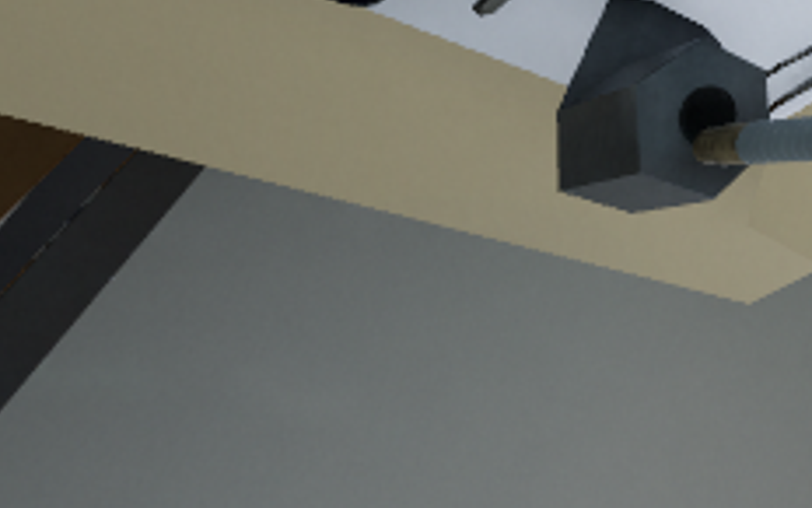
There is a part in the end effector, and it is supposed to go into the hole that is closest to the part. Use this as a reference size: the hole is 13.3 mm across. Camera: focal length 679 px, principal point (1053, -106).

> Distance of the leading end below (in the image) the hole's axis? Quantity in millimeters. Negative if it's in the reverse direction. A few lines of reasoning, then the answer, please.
Leading end at (706, 145), hole at (708, 116)
Gap along the axis ≈ 1.4 mm
Pushed straight in, it lands at (702, 146)
Its miss has a component of 28.4 px down in the image
Scale that way ≈ 4.66 px/mm
Offset = 28.4 / 4.66 = 6.1 mm
Answer: 6.1

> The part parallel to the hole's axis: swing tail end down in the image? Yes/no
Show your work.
Leading end at (706, 145)
30 mm back along its center line: (791, 139)
If it were straight, that would be at (792, 125)
The difference has a component of 13.4 px down in the image
At about 5.31 px/mm, that's 13.4 / 5.31 = 2.5 mm
Its tail end leans asin(2.5 / 30) = 5° that way, so its leading end points up in the image
Answer: No

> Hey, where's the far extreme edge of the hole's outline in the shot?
(736, 109)

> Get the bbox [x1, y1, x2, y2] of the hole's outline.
[678, 85, 736, 147]

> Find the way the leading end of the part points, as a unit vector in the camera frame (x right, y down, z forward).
[-0.82, 0.23, 0.53]

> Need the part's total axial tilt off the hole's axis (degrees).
5
